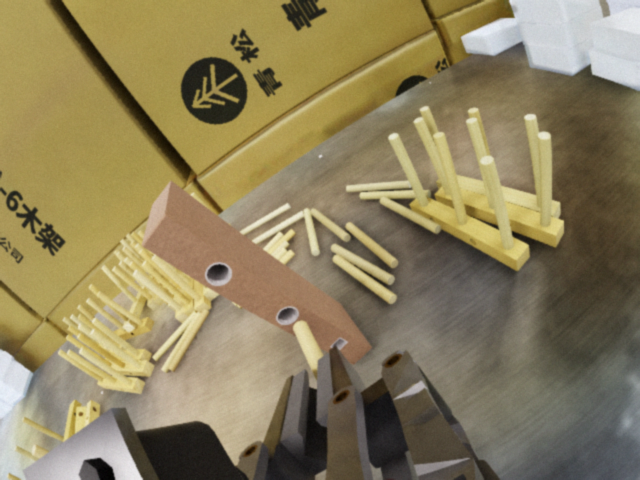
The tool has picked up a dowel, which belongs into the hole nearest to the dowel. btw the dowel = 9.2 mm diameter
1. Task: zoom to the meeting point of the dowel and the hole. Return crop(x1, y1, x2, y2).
crop(250, 290, 350, 390)
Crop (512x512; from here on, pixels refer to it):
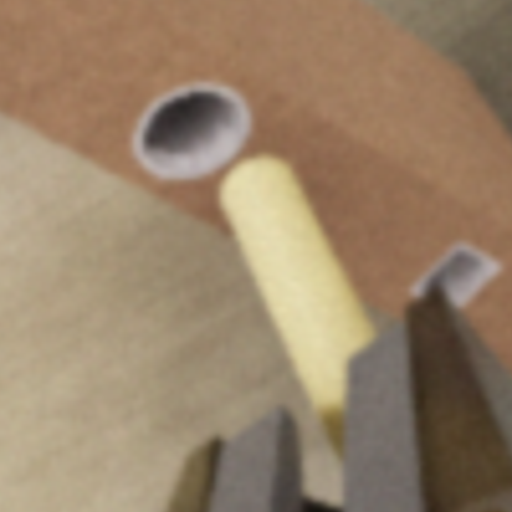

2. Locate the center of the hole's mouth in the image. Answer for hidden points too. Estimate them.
(192, 132)

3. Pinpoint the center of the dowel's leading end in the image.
(255, 184)

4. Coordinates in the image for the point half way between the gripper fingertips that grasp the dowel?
(372, 458)

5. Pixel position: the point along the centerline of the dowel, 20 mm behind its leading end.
(309, 296)

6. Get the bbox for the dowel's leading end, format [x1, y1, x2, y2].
[219, 154, 292, 213]

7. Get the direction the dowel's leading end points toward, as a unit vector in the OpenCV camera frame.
[-0.35, -0.43, 0.83]

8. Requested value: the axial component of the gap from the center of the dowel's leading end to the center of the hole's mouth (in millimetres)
7.6

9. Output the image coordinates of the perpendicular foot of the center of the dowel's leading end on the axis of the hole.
(211, 171)

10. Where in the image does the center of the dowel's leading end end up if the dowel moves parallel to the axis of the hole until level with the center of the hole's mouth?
(236, 145)

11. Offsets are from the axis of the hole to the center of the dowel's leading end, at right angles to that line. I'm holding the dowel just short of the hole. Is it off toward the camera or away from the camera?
It's off away from the camera.

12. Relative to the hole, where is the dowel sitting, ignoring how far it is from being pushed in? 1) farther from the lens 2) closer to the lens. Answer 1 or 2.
1

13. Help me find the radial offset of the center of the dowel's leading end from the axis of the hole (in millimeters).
6.7
